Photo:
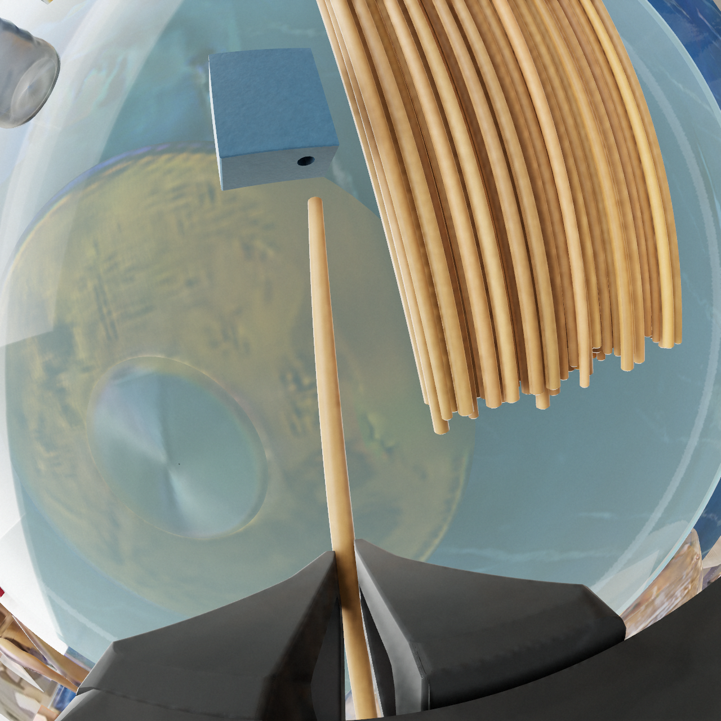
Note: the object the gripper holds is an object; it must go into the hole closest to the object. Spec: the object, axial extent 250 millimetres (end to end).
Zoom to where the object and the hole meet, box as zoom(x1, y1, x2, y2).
zoom(250, 150, 410, 310)
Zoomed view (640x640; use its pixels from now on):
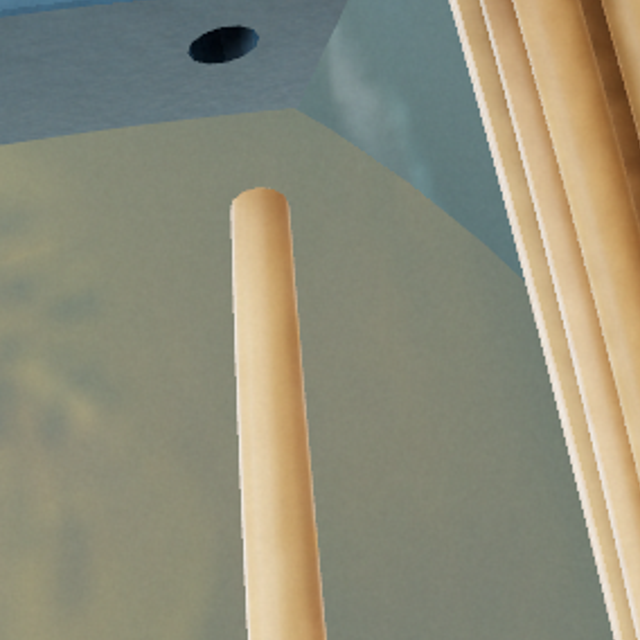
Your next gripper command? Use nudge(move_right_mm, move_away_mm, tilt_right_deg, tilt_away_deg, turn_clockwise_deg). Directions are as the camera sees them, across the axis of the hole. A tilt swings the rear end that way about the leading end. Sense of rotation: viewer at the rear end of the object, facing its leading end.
nudge(0.2, -4.1, 8, 17, 0)
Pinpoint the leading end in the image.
[259, 200]
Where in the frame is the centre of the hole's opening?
[223, 45]
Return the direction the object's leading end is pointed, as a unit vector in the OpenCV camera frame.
[-0.10, -0.96, 0.26]
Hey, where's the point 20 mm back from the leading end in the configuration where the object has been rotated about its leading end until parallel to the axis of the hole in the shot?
[308, 401]
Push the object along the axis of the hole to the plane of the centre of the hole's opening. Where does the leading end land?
[226, 66]
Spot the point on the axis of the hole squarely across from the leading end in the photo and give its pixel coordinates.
[257, 181]
